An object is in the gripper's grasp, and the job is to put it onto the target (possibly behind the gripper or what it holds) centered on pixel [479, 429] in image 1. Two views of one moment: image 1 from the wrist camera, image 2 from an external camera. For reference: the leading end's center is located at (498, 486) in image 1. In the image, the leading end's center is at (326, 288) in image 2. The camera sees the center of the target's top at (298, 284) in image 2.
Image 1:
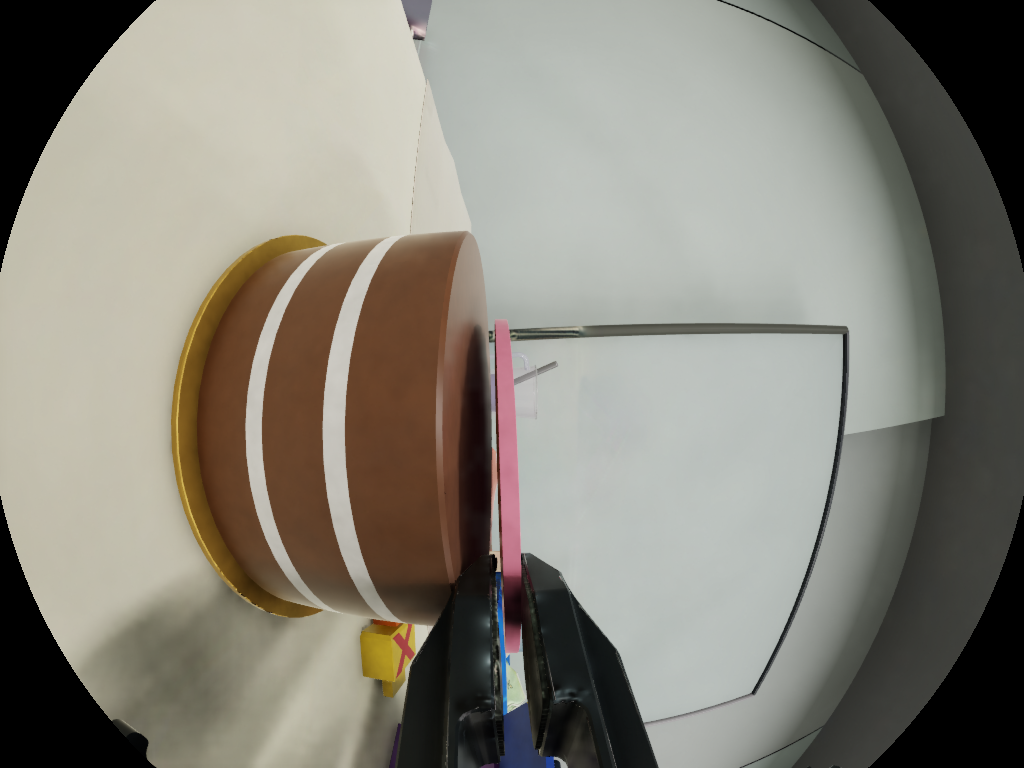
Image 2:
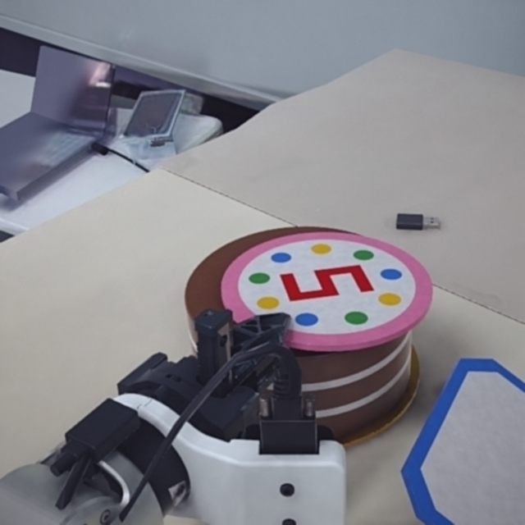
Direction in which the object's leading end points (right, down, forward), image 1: [-1.00, 0.02, -0.05]
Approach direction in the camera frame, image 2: [0.07, 0.83, 0.55]
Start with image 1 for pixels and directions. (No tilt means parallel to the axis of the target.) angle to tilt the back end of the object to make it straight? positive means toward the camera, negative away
+3°
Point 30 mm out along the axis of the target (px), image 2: (295, 242)
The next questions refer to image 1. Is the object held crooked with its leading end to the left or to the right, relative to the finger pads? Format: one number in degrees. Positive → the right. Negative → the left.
-90
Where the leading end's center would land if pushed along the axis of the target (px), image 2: (326, 296)
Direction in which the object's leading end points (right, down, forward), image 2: [0.03, 0.86, 0.51]
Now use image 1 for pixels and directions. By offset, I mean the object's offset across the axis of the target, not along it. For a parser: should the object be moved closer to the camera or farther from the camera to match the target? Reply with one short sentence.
It should be moved closer to the camera.
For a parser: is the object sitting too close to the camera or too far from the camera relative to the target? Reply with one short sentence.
It is too far from the camera.
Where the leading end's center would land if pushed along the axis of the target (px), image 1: (481, 486)
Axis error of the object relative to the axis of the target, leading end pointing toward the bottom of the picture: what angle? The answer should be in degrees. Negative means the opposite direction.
1
